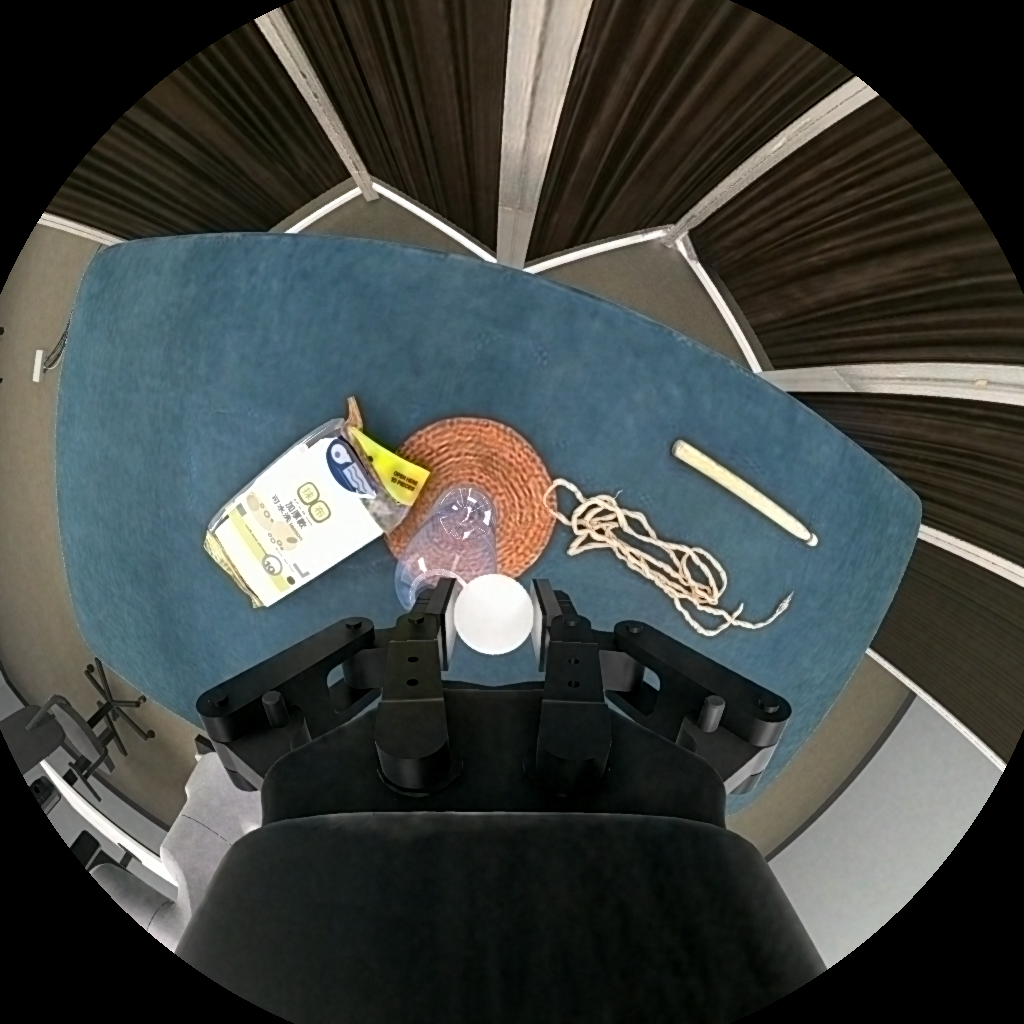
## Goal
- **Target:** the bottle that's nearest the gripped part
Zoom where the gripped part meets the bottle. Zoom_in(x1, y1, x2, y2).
zoom_in(400, 490, 650, 740)
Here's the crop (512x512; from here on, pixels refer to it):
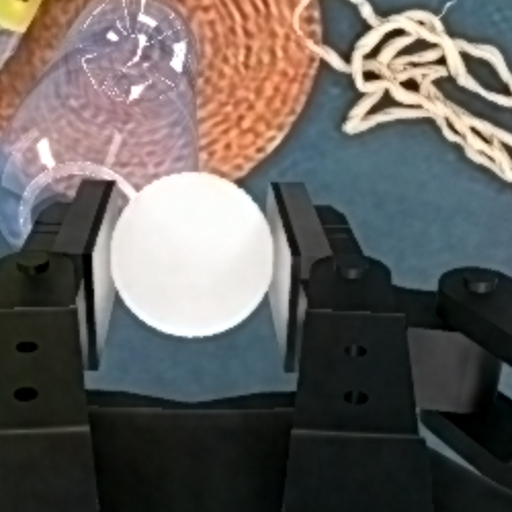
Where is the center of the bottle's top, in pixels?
(82, 223)
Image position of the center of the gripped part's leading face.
(192, 250)
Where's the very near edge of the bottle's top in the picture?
(89, 163)
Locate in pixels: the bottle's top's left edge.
(17, 212)
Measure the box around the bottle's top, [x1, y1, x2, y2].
[17, 162, 148, 279]
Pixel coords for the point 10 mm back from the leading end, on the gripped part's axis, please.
(192, 258)
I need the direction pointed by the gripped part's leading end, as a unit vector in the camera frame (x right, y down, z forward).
[-0.04, 0.10, 0.99]
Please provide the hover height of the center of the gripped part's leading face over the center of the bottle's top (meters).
0.024 m
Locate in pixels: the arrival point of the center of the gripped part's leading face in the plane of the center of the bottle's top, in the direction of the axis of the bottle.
(192, 197)
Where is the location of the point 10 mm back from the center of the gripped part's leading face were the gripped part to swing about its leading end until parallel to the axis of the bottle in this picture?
(192, 276)
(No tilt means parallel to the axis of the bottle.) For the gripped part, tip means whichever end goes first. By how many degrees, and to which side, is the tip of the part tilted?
3° to the right
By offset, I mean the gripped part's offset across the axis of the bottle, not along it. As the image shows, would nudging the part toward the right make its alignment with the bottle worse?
Yes
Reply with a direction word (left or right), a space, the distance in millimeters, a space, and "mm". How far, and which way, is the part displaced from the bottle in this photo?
right 24 mm
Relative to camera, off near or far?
Near
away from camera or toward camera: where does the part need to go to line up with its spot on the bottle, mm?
away from camera, 11 mm
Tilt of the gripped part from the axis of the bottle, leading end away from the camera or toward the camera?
away
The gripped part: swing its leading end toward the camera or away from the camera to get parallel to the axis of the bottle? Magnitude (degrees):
toward, 20°
